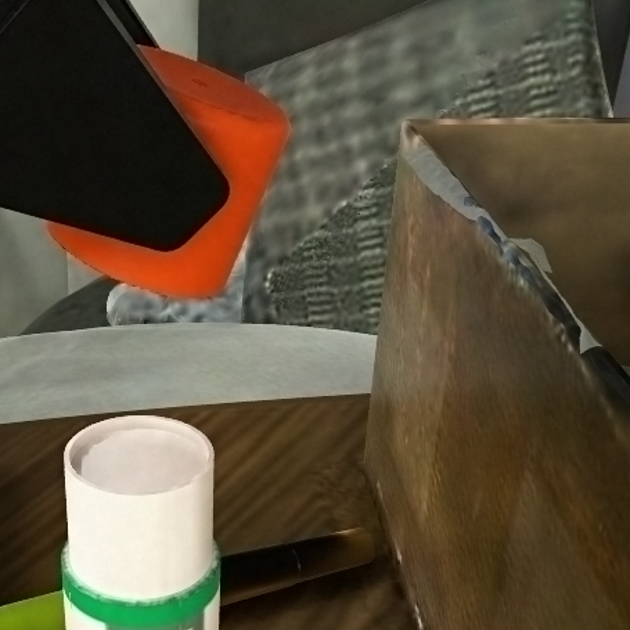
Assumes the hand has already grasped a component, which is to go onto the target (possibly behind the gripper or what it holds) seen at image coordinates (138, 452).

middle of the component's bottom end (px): (136, 249)
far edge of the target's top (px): (138, 414)
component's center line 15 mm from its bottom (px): (176, 144)
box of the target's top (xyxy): [63, 415, 214, 495]
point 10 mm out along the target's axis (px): (137, 395)
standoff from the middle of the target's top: 33.4 mm
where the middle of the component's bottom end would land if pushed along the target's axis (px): (140, 459)
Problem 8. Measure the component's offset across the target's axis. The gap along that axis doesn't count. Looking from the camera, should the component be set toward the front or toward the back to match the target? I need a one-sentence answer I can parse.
It should be set toward the back.
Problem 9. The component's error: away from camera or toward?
Toward the camera.
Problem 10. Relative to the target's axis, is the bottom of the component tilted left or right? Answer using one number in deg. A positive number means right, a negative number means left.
-21
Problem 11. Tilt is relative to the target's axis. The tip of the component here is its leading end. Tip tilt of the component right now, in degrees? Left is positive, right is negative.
+21°
